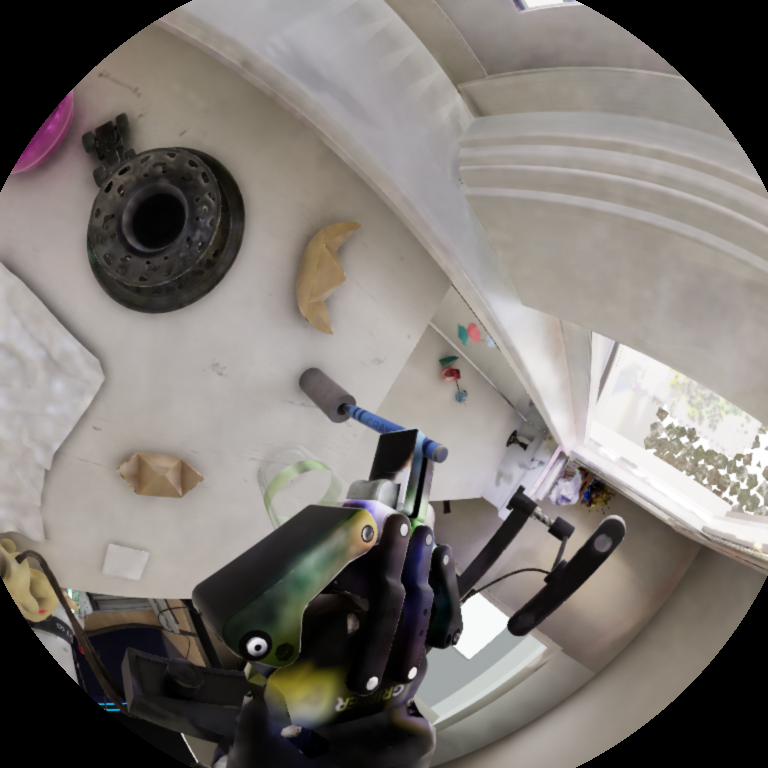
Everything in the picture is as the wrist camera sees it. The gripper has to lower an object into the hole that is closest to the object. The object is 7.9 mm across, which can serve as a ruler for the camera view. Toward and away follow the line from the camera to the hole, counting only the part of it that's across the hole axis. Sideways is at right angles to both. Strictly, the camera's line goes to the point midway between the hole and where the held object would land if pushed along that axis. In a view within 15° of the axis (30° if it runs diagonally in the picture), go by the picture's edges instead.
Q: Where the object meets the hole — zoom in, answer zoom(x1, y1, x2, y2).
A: zoom(280, 340, 380, 440)
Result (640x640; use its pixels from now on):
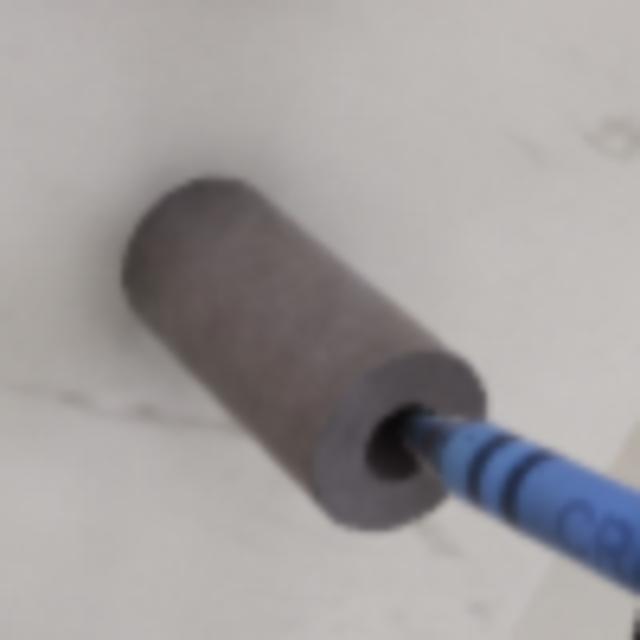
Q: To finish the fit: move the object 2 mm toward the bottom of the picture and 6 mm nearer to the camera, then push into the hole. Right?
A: No. That move goes the wrong way. Swing the object's tail end 8° toward the bottom of the picture and 13° further from the camera, pivoting on its leading end. Shift the object 2 mm toward the bottom of the picture and 6 mm further from the camera. Then push it straight in.
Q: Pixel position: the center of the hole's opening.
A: [403, 443]
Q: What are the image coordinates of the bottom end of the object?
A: [413, 430]
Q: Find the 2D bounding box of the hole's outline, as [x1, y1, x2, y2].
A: [365, 404, 440, 482]
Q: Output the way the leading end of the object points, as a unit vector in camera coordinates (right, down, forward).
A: [-0.58, -0.18, 0.79]
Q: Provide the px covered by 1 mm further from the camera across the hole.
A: 7.0
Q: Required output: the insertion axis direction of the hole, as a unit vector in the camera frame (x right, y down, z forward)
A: [-0.62, -0.41, 0.67]
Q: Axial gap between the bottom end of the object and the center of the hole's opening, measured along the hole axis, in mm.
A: 6 mm
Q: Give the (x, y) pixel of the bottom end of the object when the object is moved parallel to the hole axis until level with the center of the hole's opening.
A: [382, 402]
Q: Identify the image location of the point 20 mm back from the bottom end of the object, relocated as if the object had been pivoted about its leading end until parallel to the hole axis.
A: [530, 533]
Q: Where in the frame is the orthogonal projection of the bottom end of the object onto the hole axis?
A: [433, 471]
